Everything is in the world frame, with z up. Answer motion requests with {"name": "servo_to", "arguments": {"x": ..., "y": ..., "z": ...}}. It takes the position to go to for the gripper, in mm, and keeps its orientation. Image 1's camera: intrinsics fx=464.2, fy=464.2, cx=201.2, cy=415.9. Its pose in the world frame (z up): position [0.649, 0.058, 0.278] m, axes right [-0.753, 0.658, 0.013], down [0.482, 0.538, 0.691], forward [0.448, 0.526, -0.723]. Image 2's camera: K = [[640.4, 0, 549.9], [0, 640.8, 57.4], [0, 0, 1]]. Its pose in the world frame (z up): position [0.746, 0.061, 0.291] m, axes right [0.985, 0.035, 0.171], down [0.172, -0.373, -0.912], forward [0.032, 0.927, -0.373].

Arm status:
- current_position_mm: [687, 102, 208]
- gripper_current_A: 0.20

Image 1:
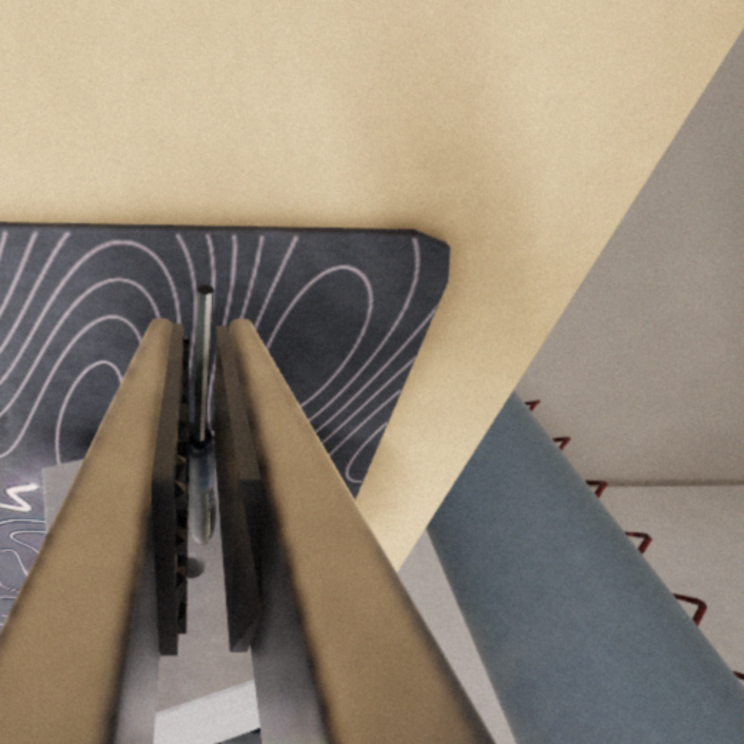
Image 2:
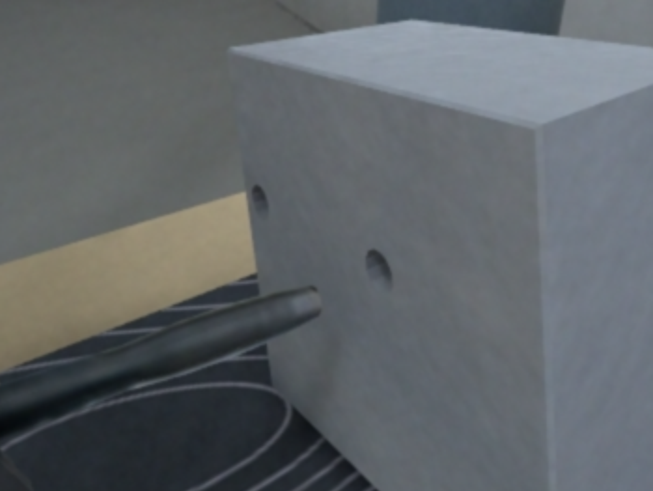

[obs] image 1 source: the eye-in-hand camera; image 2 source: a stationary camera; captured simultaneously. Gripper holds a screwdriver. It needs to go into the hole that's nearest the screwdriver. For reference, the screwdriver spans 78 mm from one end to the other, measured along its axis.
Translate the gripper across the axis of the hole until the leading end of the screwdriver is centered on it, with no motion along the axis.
{"name": "servo_to", "arguments": {"x": 689, "y": 100, "z": 211}}
